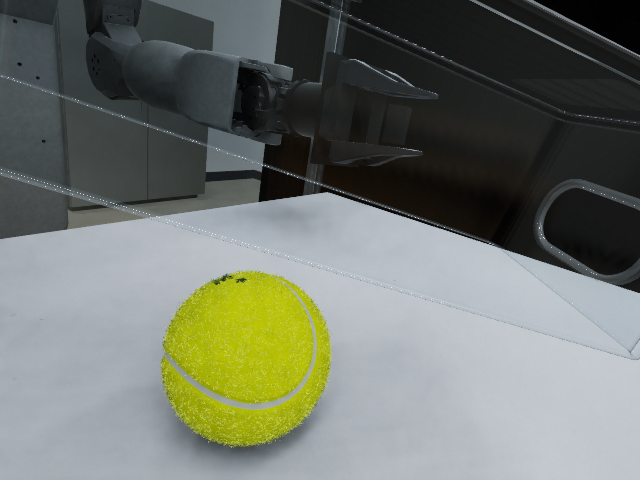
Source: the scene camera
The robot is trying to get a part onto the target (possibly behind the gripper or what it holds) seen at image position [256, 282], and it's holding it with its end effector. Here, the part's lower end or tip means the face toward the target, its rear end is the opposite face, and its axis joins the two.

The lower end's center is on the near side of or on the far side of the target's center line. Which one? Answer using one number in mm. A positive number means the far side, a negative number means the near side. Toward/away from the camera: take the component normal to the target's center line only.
+9.0
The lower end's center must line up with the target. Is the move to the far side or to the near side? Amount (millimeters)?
near side, 9.0 mm
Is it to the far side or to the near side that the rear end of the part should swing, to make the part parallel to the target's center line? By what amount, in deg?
far side, 2°
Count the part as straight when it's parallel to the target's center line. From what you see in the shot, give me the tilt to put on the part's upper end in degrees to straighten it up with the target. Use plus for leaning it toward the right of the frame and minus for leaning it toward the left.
-11°
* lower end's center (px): (279, 200)
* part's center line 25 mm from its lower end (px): (302, 136)
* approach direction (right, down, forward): [-0.16, 0.93, 0.34]
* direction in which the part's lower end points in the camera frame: [-0.35, 0.87, 0.34]
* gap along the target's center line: 30.0 mm
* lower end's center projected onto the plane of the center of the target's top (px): (270, 273)
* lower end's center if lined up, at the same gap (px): (264, 205)
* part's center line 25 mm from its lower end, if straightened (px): (288, 132)
